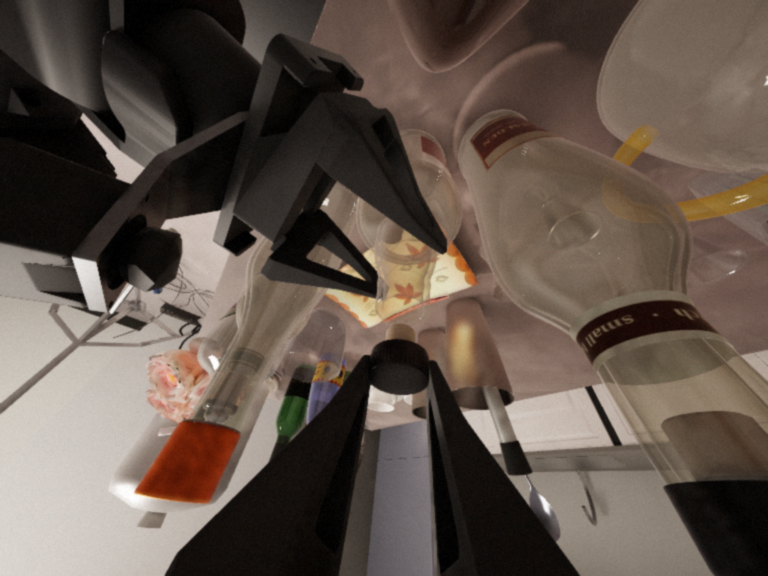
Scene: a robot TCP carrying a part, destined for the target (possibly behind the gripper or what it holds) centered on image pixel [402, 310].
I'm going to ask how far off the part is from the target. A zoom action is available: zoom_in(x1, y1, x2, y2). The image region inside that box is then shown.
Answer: zoom_in(340, 270, 480, 410)
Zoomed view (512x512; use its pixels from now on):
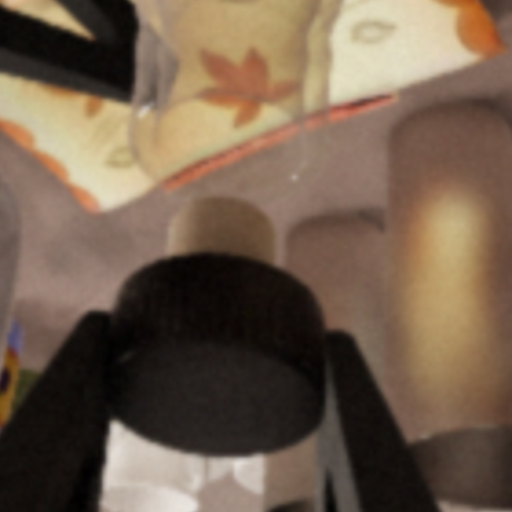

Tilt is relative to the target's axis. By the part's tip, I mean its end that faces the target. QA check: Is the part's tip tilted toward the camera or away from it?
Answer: The tip is tilted 6° away from the camera.

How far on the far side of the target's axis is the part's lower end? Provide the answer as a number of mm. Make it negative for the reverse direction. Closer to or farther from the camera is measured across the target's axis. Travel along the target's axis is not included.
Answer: 6.9

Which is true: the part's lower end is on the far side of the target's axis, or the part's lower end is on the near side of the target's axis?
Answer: far side

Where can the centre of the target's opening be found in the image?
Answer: [227, 149]

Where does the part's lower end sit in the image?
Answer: [222, 228]

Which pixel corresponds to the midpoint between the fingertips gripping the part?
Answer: [215, 350]

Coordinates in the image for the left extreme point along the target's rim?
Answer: [150, 144]

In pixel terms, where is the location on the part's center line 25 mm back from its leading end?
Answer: [213, 387]

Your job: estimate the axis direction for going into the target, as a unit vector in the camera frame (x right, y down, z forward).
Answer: [0.10, -0.71, 0.70]

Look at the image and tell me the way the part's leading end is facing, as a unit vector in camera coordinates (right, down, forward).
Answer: [0.10, -0.63, 0.77]

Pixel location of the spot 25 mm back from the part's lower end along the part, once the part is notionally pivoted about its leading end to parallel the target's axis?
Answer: [212, 397]
